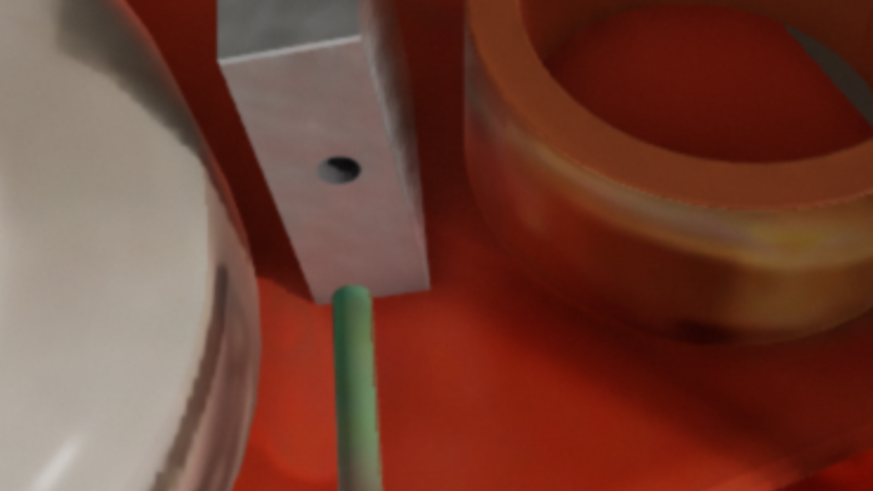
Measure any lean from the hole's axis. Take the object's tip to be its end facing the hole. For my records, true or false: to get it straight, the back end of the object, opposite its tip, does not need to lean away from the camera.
False
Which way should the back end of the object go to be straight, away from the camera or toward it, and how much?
Away from the camera, 4.4 degrees.
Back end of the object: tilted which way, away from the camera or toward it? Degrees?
Toward the camera, 4.4°
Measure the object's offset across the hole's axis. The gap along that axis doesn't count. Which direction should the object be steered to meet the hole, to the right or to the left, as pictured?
It should be steered to the left.
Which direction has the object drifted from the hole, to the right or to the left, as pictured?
It has drifted to the right.
